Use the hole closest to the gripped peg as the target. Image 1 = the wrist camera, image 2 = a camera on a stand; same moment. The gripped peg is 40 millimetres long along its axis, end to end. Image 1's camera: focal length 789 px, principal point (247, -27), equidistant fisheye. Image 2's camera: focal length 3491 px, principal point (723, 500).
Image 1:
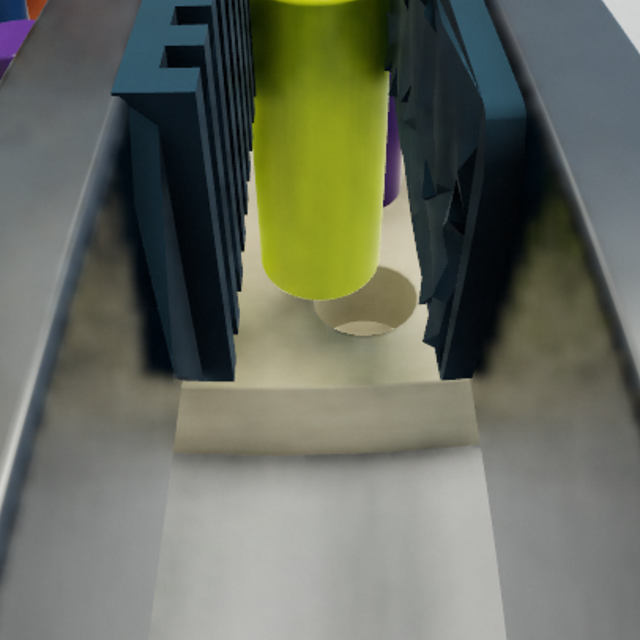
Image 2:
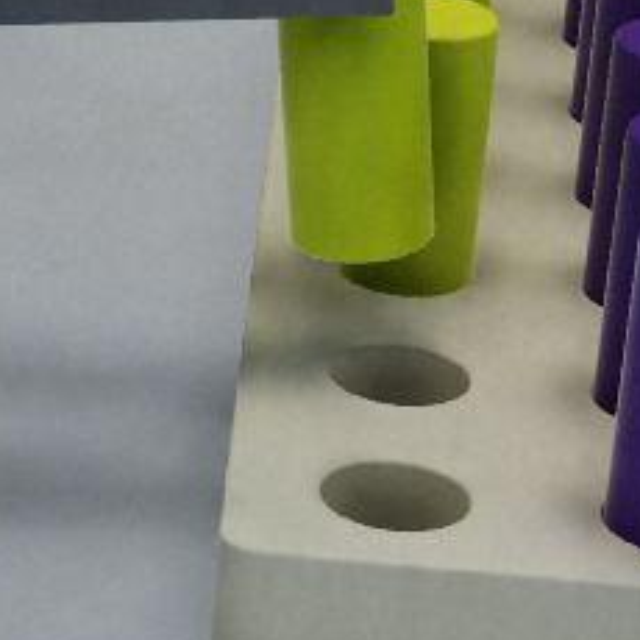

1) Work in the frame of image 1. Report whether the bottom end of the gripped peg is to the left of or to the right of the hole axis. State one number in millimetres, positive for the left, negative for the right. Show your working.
Leading end at (320, 257), hole at (365, 297)
Gap along the axis ≈ 11.9 mm
Pushed straight in, it lands at (321, 324)
Its miss has a component of 43.2 px to the left
Scale that way ≈ 7.52 px/mm
Offset = 43.2 / 7.52 = 5.7 mm
=> 5.7
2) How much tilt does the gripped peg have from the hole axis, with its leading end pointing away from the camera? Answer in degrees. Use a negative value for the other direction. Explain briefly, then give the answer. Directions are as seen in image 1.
Leading end at (320, 257)
30 mm back along its center line: (317, 54)
If it were straight, that would be at (315, 35)
The difference has a component of 16.5 px nearer to the camera
At about 4.28 px/mm, that's 16.5 / 4.28 = 3.9 mm
Its top leans asin(3.9 / 30) = 7° that way, so its leading end points further from the camera
=> 7
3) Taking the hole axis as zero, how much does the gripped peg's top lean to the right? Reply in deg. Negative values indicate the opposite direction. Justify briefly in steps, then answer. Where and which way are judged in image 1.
Leading end at (320, 257)
30 mm back along its center line: (317, 54)
If it were straight, that would be at (315, 35)
The difference has a component of 3.6 px to the right
At about 9.87 px/mm, that's 3.6 / 9.87 = 0.4 mm
Its top leans asin(0.4 / 30) = 1° that way, so its leading end points to the left
=> 1
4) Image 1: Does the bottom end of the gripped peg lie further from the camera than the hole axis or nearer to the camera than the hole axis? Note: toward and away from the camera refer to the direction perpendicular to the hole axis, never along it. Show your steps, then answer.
Image 1: leading end at (320, 257), hole at (365, 297)
Image 2: leading end at (362, 236), hole at (400, 373)
Let g be the gap along the axis, d the offset away from image 1's camera, and s the offset to the right in image 1
s ≈ -5.7 mm
In image 1 it looks 4.8 mm out along the axis: 0.72 g + 0.69 d + 0.03 s = 4.8
In image 2 it looks -5.1 mm across the axis (right is positive): 1.0 d - 0.02 s = -5.1
Solving: g = 11.9 mm, d = -5.2 mm
=> Nearer
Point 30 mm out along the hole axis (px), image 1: (368, 109)
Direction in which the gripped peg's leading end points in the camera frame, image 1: [0.06, 0.88, 0.46]
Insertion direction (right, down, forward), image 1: [0.06, 0.94, 0.34]
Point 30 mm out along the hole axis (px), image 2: (428, 91)
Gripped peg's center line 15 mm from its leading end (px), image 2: (355, 94)
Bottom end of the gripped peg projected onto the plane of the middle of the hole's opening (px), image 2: (352, 344)
